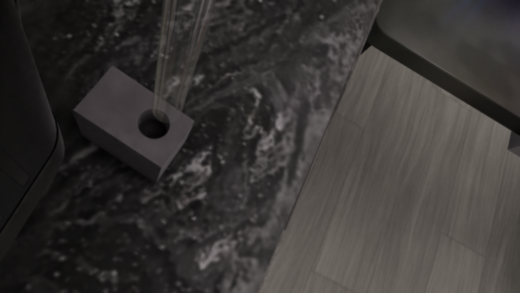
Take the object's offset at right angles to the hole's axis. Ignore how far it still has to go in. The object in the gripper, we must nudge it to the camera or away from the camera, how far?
To the camera, 2.7 mm.
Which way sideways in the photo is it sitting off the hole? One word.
right
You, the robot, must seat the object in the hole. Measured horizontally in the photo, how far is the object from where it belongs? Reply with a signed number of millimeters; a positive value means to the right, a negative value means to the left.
+3.4 mm
